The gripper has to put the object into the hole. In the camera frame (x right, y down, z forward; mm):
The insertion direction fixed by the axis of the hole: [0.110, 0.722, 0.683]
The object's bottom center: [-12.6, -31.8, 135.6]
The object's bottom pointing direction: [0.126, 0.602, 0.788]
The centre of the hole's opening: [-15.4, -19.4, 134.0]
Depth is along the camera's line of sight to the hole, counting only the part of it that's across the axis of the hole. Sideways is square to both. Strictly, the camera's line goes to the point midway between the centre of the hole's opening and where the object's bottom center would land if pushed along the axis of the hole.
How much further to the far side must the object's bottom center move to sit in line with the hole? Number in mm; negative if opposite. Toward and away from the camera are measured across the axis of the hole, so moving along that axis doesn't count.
-8.8
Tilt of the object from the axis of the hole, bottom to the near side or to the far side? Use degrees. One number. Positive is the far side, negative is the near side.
9
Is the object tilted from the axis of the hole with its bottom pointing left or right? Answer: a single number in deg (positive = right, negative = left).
3
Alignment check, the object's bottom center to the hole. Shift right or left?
left
